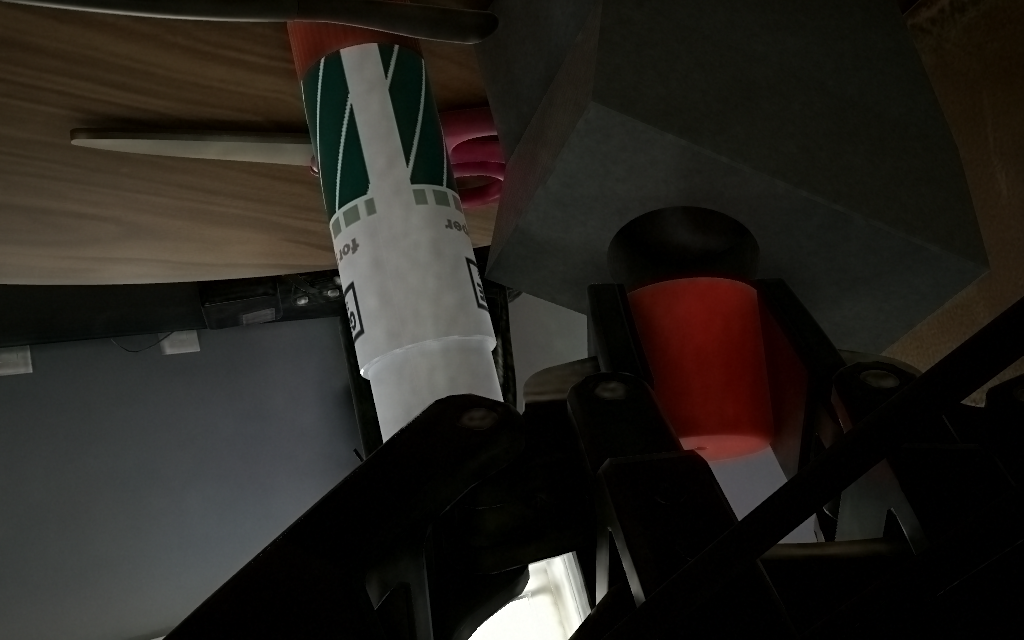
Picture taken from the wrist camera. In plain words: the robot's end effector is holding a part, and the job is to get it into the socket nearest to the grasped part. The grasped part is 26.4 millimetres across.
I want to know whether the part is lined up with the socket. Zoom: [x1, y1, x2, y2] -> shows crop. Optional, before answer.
[450, 110, 870, 530]
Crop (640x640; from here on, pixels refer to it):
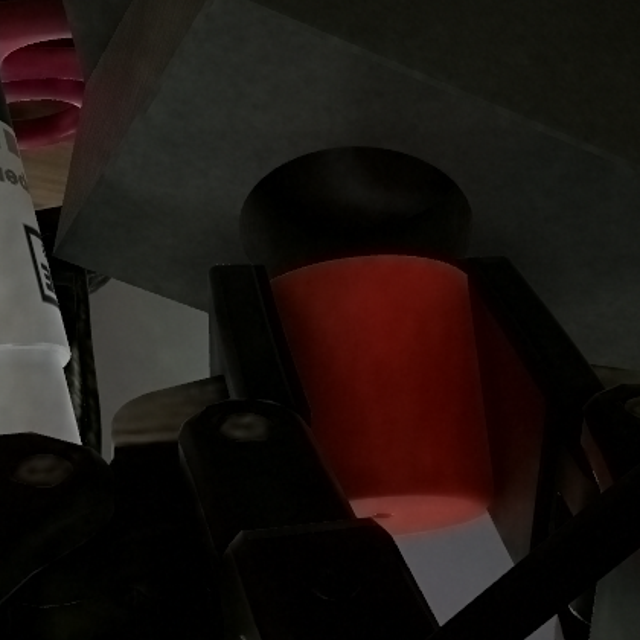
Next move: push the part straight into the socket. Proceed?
No. Swing the part's back end 6° left and 20° closer to the camera, pivoting on its leading end. Then slide it straight in.
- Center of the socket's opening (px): [354, 230]
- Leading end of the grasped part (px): [358, 297]
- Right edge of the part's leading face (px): [471, 287]
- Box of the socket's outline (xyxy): [239, 146, 473, 305]
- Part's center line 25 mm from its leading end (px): [380, 504]
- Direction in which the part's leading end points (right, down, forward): [-0.04, -0.94, 0.35]
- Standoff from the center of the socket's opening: 11.0 mm
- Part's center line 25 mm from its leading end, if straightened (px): [356, 474]
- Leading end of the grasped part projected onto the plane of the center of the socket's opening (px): [358, 230]
